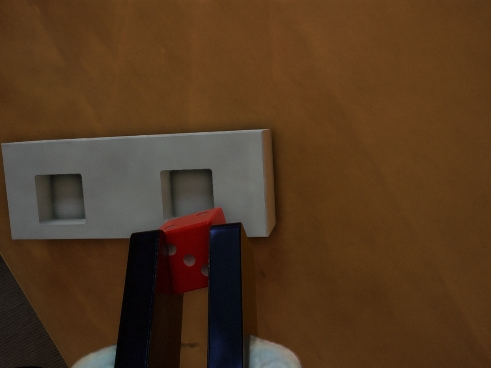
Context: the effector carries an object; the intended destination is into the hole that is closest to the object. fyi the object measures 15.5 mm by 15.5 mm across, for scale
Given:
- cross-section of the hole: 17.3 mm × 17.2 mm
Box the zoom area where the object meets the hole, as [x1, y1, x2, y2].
[120, 100, 340, 320]
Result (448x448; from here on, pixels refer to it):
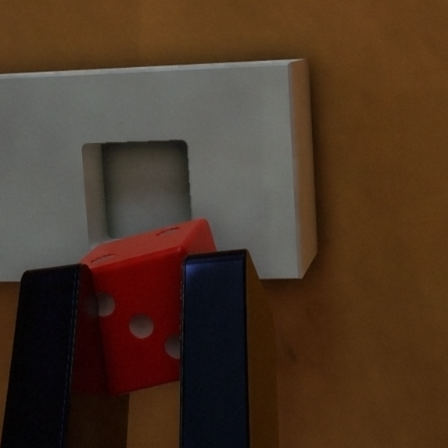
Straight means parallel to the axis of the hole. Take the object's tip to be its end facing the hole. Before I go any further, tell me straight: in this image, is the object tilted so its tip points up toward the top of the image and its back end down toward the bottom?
Yes
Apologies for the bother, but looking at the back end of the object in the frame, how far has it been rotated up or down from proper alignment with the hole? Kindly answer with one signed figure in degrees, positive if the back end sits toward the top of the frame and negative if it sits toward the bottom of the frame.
-3°
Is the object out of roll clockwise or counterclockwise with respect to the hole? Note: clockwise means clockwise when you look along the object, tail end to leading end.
Counterclockwise
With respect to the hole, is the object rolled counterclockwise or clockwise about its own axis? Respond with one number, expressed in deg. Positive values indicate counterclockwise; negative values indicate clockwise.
+13
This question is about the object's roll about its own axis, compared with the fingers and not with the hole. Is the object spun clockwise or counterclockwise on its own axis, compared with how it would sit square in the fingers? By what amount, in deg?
9° counterclockwise
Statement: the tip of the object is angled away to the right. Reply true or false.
false
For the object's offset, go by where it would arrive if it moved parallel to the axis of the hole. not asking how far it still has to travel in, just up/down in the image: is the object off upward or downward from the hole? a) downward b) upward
a
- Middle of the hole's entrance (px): [137, 195]
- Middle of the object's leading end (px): [168, 286]
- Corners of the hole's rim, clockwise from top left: [81, 143], [186, 139], [193, 248], [89, 250]
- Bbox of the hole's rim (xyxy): [81, 139, 193, 250]
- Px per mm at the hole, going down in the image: 6.3
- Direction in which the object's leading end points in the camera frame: [0.13, -0.18, 0.98]
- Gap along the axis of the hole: 29 mm
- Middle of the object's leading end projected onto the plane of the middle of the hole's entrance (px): [216, 242]
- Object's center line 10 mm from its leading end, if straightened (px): [146, 306]
